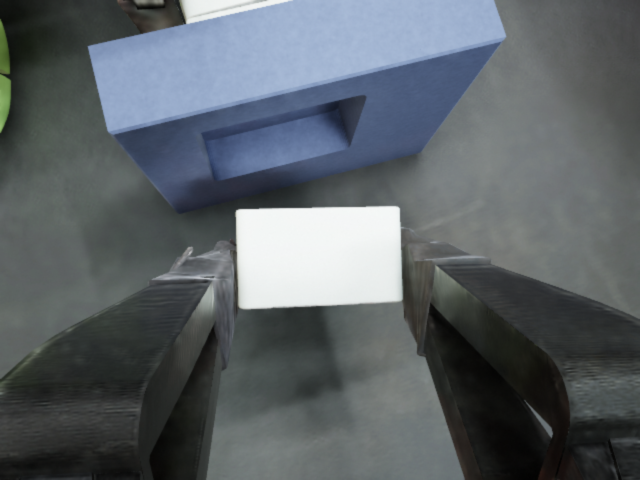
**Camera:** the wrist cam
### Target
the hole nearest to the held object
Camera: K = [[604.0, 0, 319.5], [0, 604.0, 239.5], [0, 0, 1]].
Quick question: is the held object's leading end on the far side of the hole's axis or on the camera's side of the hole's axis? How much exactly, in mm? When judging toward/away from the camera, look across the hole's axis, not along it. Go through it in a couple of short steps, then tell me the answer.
Leading end at (311, 214), hole at (282, 142)
Gap along the axis ≈ 23.2 mm
Pushed straight in, it lands at (286, 128)
Its miss has a component of 12.7 px towards the camera
Scale that way ≈ 1.22 px/mm
Offset = 12.7 / 1.22 = 10.4 mm
So: camera's side, 10.4 mm
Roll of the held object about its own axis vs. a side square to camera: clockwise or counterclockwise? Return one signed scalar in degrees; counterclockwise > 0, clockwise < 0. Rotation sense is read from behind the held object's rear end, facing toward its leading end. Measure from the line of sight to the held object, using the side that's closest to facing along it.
-7
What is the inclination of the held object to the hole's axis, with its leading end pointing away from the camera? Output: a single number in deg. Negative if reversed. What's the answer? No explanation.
-6
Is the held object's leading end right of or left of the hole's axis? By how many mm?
right, 2.0 mm
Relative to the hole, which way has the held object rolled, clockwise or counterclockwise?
clockwise
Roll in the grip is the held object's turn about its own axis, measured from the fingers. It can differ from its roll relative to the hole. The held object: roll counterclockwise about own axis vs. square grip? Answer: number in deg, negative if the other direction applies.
-4
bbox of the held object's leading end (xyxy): [235, 205, 402, 221]
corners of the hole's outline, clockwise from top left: (194, 134), (368, 92), (349, 148), (215, 182)
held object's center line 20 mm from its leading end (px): (313, 294)
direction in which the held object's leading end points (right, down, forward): [-0.03, -1.00, 0.04]
